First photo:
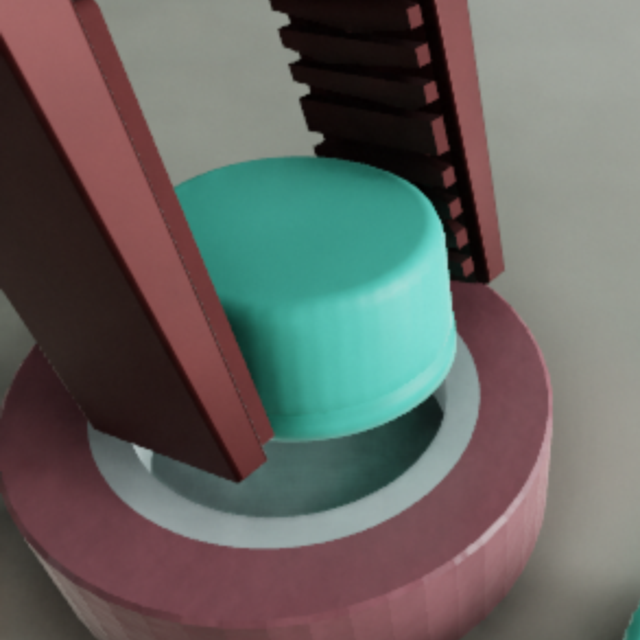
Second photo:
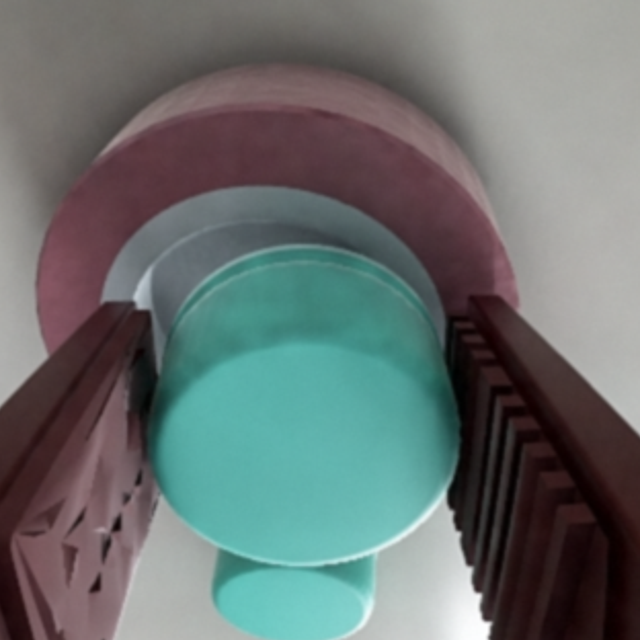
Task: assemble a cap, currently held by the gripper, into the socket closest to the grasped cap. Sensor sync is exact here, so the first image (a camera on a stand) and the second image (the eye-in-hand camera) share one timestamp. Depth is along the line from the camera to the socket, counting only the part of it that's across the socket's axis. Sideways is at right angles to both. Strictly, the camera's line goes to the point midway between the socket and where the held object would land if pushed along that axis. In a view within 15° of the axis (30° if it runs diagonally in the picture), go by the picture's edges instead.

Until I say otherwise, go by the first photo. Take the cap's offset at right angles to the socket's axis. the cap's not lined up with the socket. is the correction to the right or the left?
to the left
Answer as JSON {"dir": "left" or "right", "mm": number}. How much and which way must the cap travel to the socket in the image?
{"dir": "left", "mm": 3.5}
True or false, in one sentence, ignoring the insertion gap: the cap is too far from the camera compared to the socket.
True, it is too far from the camera.
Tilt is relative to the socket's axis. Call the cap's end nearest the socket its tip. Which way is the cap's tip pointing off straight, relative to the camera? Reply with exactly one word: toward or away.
toward
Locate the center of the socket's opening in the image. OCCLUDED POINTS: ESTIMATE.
(294, 393)
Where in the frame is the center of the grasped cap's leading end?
(315, 346)
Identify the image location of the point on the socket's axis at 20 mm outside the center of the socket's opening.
(264, 269)
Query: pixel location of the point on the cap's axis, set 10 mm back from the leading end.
(301, 277)
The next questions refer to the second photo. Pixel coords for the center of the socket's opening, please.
(269, 348)
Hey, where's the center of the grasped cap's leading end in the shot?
(303, 373)
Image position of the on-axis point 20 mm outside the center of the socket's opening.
(246, 465)
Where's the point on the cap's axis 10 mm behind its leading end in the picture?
(303, 423)
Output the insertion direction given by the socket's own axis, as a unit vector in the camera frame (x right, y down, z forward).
[0.08, -0.63, 0.77]
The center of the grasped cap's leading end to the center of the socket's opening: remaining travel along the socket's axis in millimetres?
4.5 mm
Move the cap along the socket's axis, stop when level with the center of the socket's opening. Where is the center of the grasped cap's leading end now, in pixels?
(306, 350)
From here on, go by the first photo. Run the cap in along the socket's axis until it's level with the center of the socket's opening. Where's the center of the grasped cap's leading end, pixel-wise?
(320, 371)
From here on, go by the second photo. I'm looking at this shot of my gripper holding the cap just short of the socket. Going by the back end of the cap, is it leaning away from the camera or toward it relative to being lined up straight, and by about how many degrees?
Toward the camera, 7°
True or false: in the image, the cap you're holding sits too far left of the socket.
False
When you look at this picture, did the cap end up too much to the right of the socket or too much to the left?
right
